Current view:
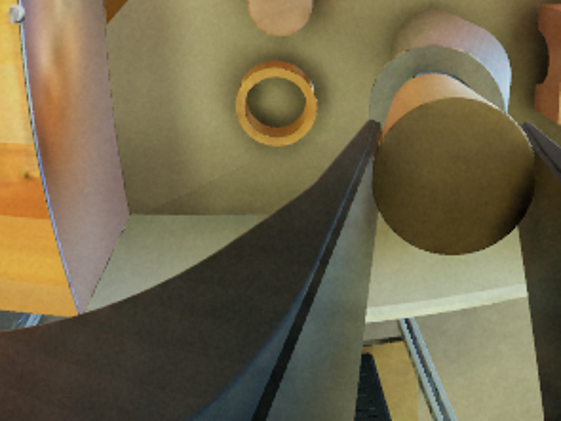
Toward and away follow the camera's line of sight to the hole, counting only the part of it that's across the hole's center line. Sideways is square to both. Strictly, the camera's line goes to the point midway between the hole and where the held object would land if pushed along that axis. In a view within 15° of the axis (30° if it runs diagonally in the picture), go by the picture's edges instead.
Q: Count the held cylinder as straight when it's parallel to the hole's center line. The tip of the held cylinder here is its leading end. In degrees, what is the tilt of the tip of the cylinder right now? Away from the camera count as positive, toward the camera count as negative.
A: +15°
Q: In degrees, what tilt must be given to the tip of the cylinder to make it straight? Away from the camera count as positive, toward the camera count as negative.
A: -15°
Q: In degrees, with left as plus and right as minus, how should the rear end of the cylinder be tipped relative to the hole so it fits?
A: +6°
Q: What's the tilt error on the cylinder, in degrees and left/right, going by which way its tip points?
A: 6° left
